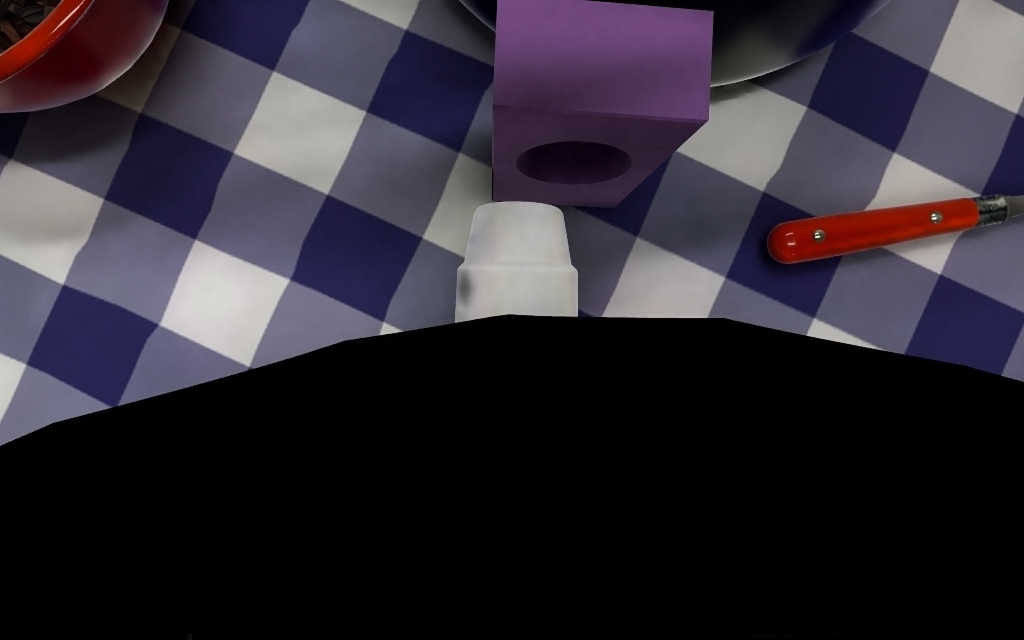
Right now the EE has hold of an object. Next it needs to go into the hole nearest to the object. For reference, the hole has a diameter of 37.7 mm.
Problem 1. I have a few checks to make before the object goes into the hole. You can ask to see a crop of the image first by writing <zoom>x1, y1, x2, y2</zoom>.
<zoom>300, 90, 670, 460</zoom>
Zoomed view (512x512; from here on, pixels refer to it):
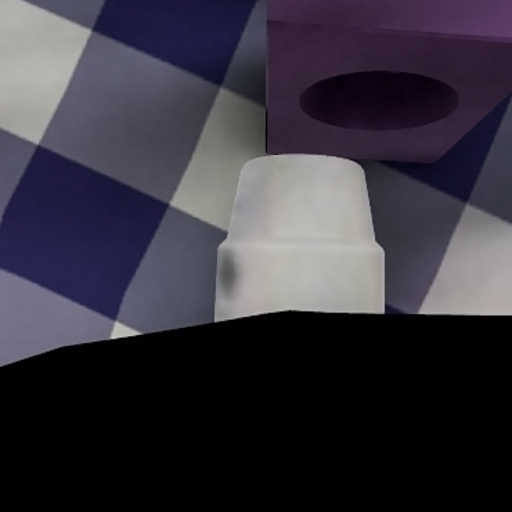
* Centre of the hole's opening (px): [377, 104]
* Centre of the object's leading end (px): [303, 162]
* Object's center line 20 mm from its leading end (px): [300, 247]
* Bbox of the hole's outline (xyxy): [298, 71, 459, 130]
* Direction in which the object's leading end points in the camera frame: [0.02, -1.00, -0.09]
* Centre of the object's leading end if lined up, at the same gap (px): [374, 166]
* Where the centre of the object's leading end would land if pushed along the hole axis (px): [305, 100]
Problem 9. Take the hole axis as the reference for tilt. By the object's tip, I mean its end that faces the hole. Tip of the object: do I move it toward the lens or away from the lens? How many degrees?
Away from the lens, 5°
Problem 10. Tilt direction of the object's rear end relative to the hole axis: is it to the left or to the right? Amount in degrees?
Right, 1 degree
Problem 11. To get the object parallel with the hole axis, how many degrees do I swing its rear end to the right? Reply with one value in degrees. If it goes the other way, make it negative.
-1
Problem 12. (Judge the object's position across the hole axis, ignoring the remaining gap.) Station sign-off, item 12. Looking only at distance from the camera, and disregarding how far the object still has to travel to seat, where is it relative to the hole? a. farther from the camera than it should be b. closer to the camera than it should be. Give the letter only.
b
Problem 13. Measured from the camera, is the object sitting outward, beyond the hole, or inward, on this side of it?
Inward
